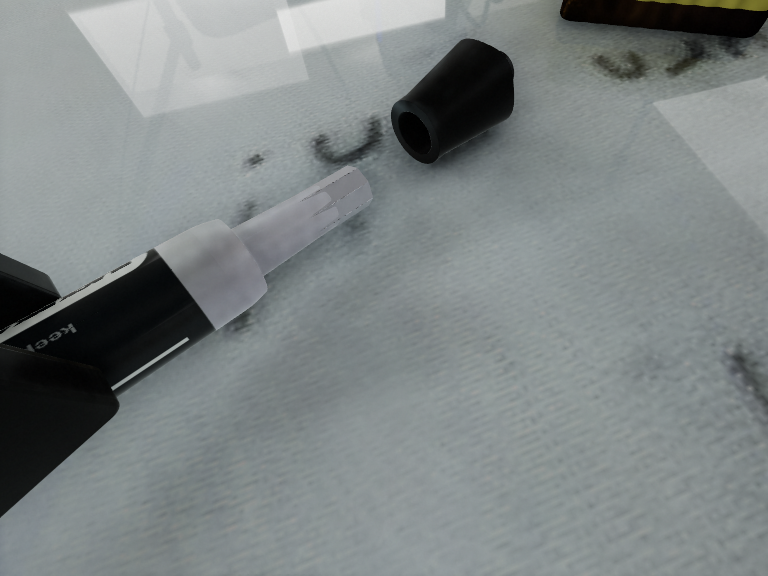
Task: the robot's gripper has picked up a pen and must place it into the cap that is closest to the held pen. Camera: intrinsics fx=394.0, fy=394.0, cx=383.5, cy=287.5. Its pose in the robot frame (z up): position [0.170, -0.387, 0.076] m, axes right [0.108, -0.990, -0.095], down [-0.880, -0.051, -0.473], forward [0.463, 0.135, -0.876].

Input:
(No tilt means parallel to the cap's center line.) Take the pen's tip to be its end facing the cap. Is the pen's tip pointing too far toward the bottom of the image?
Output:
Yes
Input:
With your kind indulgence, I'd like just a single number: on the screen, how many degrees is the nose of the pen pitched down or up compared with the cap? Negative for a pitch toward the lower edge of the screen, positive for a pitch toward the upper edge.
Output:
-5°
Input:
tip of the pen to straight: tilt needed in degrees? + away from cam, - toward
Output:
-7°
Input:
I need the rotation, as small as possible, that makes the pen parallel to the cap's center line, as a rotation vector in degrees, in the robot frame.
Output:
[-6, -7, -1]
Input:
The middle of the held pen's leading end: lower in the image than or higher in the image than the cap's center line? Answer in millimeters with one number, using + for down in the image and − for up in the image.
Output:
2
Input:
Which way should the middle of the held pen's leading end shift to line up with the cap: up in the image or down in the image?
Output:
Up
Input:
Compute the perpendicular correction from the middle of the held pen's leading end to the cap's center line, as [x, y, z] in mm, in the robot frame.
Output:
[1.8, 2.1, -0.9]
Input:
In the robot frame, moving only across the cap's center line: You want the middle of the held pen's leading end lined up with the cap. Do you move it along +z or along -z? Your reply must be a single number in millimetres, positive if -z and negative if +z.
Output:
1
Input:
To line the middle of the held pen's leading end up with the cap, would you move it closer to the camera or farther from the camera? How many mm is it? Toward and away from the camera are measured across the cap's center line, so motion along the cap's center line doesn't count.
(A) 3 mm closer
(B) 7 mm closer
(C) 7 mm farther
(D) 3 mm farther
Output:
D
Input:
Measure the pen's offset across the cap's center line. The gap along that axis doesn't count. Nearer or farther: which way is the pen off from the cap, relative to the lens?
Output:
Nearer
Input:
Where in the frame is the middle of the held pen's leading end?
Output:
(358, 185)
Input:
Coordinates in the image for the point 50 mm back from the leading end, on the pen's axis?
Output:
(115, 333)
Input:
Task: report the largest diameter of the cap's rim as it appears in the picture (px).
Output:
47 px
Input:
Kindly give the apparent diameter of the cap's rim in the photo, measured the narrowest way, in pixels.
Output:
25 px
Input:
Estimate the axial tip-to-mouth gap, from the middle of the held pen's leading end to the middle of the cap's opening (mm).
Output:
19 mm
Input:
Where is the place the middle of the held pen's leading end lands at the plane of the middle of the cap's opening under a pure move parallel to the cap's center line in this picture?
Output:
(423, 136)
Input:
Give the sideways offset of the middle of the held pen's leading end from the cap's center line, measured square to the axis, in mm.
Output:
3 mm
